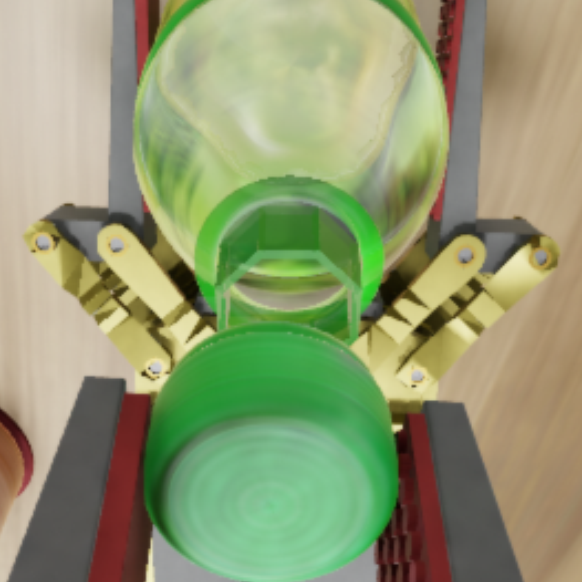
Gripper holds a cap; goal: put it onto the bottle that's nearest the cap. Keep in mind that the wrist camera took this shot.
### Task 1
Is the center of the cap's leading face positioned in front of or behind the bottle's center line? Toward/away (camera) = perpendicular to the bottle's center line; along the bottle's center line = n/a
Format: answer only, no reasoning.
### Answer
In front
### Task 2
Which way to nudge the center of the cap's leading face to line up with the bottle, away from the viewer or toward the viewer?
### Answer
Away
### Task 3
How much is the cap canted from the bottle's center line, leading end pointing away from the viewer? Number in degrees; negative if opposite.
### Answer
6
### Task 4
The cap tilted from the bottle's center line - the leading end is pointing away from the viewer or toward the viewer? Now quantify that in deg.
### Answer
6 deg away
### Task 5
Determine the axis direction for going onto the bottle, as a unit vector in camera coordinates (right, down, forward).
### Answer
[0.02, -0.73, 0.69]
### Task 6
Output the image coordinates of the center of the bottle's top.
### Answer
(288, 314)
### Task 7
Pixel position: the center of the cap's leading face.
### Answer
(271, 416)
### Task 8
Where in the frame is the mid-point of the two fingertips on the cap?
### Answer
(268, 476)
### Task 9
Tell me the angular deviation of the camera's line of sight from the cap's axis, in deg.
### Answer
36
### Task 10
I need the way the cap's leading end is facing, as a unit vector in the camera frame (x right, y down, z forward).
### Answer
[0.01, -0.66, 0.75]
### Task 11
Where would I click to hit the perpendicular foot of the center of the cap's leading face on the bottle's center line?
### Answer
(286, 457)
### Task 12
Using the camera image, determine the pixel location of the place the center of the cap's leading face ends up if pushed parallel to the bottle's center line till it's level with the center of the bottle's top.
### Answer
(275, 275)
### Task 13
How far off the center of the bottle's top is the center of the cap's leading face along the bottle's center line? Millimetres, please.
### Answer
32.5 mm
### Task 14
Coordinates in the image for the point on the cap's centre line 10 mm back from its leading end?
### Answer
(270, 466)
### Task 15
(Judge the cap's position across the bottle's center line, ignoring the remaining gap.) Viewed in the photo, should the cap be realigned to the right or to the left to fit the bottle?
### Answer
Right
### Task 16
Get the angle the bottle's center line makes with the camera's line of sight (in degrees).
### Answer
35
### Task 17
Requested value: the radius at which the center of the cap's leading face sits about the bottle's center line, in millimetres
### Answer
7.5
